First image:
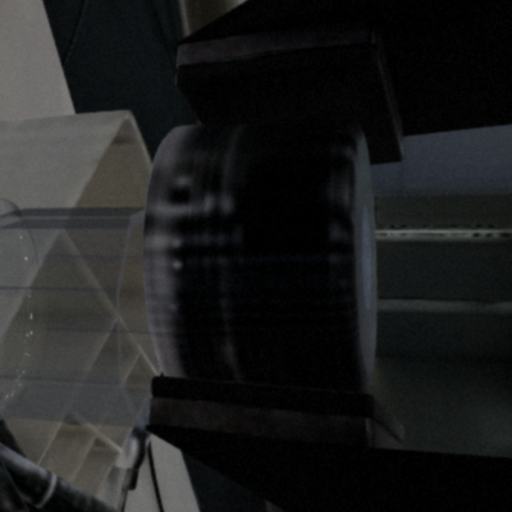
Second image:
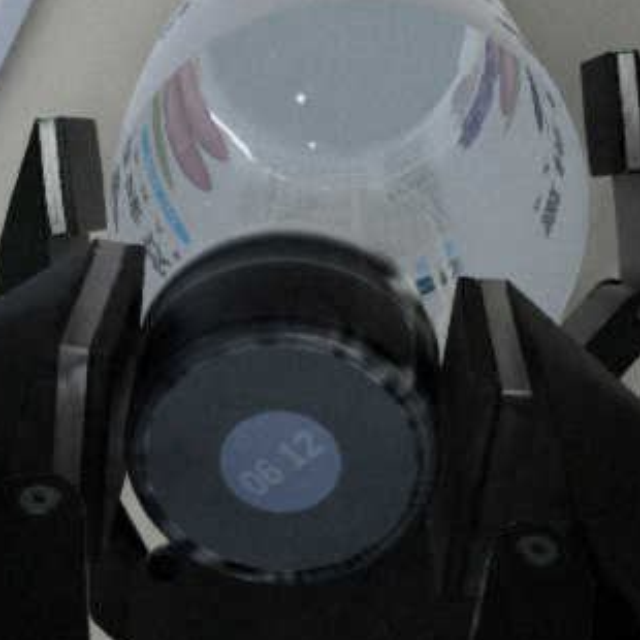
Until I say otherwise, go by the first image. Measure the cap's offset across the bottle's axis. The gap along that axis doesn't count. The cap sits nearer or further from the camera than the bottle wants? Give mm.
Further, 1.7 mm.

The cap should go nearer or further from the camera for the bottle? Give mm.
Nearer, 1.7 mm.

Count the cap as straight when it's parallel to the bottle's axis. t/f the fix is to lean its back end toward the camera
false

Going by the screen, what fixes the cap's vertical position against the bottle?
Bring it lower
